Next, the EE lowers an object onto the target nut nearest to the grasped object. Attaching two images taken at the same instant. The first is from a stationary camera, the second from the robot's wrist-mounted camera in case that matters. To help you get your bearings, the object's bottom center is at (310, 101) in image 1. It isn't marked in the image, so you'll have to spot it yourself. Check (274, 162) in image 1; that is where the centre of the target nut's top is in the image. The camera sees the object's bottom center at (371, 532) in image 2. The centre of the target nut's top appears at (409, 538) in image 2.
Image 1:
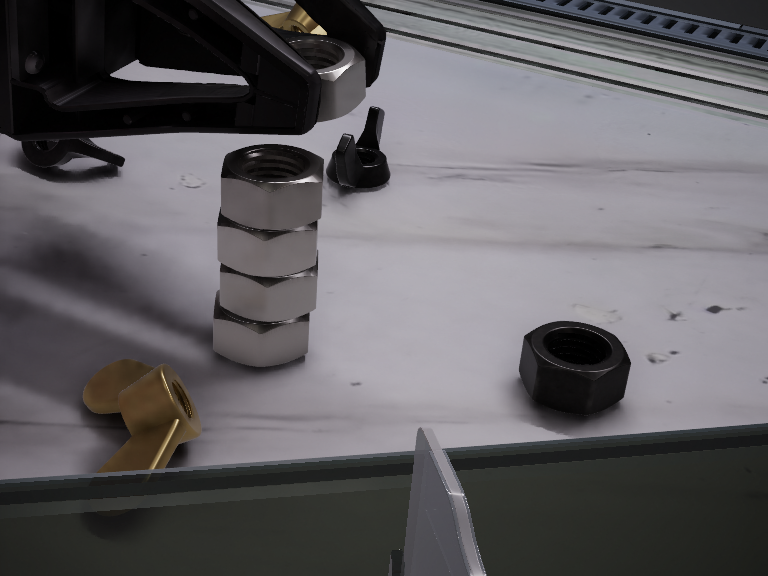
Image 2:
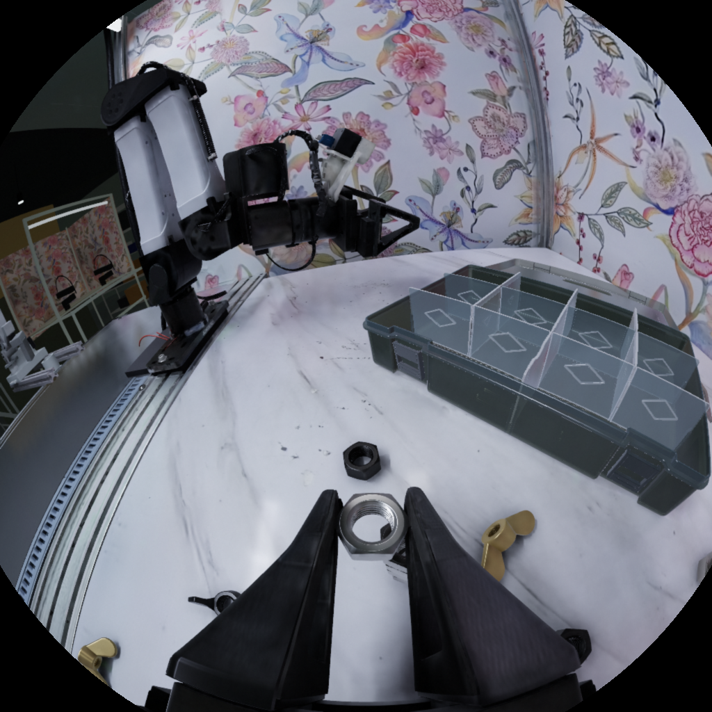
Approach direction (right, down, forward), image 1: [-0.07, 0.86, 0.50]
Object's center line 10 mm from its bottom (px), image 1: (308, 62)
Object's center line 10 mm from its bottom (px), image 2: (372, 523)

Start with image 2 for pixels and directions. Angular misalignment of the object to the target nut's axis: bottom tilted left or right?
Left
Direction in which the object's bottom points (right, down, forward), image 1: [0.01, 0.82, 0.58]
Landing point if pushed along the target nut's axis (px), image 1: (308, 144)
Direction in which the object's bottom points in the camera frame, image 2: [0.03, 0.81, 0.59]
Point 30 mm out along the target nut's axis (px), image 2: (409, 510)

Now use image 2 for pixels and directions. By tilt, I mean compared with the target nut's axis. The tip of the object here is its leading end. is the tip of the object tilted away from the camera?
yes

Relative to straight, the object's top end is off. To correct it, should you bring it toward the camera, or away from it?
away
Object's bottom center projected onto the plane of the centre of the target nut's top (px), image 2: (374, 540)
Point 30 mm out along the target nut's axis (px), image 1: (278, 37)

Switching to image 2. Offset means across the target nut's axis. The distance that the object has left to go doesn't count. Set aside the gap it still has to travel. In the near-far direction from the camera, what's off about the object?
It's too far from the camera.

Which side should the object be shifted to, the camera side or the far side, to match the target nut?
The camera side, 2 mm.
